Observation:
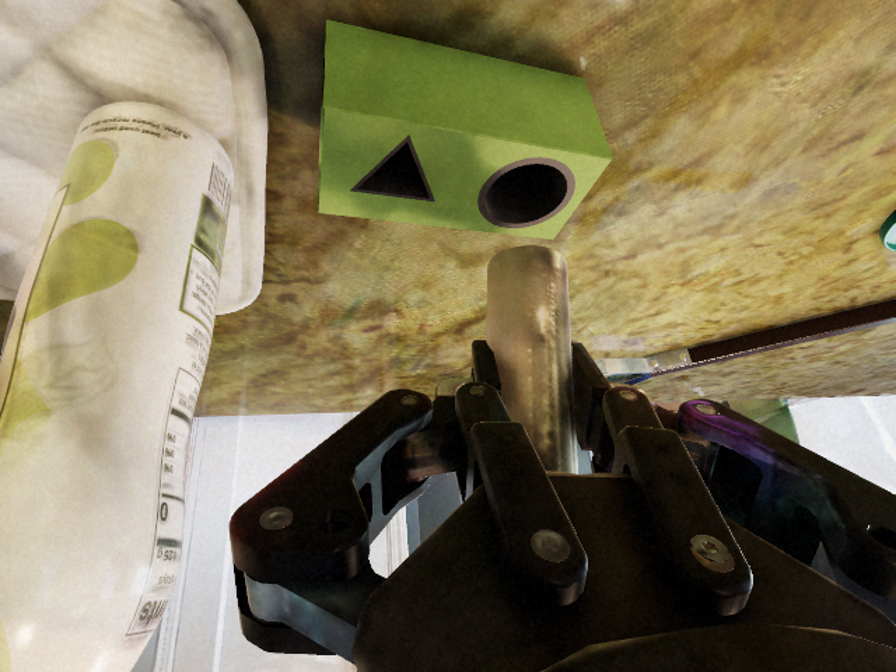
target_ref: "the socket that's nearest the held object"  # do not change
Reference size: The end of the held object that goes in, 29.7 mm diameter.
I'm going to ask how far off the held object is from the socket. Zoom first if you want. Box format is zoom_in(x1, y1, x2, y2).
zoom_in(360, 40, 730, 410)
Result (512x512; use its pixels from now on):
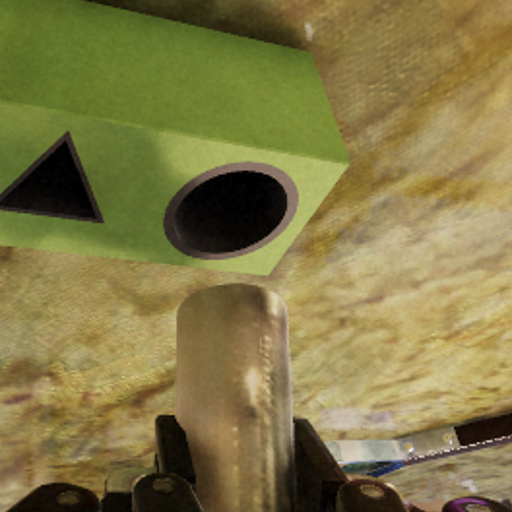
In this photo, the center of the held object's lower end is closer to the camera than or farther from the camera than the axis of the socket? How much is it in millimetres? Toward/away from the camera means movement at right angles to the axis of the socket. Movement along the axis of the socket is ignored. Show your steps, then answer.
Leading end at [231, 311], socket at [230, 215]
Gap along the axis ≈ 23.0 mm
Pushed straight in, it lands at [217, 247]
Its miss has a component of 27.3 px farther from the camera
Scale that way ≈ 2.36 px/mm
Offset = 27.3 / 2.36 = 11.6 mm
So: farther, 11.6 mm
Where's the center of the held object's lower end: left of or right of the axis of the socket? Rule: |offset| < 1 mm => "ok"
left
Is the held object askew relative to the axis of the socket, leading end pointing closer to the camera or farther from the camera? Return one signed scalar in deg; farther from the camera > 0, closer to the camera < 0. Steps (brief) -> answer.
If it were straight, the held object would be seen about 56° from end-on
It's seen about 60° from end-on
Its back end leans 60 - 56 = 4° farther from the camera, so its leading end points closer to the camera
So: -4
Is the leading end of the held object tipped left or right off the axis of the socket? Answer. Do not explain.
right
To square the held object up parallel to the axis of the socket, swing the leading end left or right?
left
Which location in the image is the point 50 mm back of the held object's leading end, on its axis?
[234, 489]
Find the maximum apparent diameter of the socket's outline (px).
117 px
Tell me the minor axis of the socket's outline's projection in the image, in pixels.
77 px
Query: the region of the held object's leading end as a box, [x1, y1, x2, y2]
[177, 282, 286, 337]
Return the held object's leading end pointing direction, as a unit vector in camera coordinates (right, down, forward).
[0.04, -0.93, 0.37]
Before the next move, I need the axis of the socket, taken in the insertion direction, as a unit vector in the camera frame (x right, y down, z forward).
[-0.10, -0.88, 0.46]
